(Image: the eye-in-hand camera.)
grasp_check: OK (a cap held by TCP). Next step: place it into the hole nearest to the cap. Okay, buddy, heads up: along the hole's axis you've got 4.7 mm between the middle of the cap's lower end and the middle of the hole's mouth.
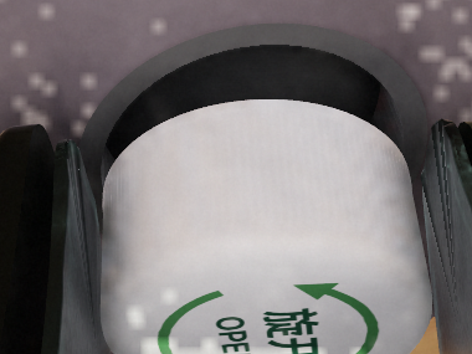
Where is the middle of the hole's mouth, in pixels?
[253, 163]
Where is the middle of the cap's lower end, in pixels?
[256, 197]
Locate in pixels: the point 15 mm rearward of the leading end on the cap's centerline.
[267, 337]
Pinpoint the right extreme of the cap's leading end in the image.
[409, 178]
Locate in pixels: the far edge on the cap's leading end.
[275, 275]
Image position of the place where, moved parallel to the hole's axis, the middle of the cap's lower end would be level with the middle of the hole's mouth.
[248, 163]
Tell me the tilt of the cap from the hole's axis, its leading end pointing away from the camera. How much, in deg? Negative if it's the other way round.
-7
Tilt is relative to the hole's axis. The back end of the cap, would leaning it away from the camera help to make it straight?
No
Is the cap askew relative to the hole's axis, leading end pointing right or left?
Right
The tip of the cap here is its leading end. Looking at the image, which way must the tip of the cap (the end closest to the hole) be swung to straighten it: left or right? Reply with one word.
left
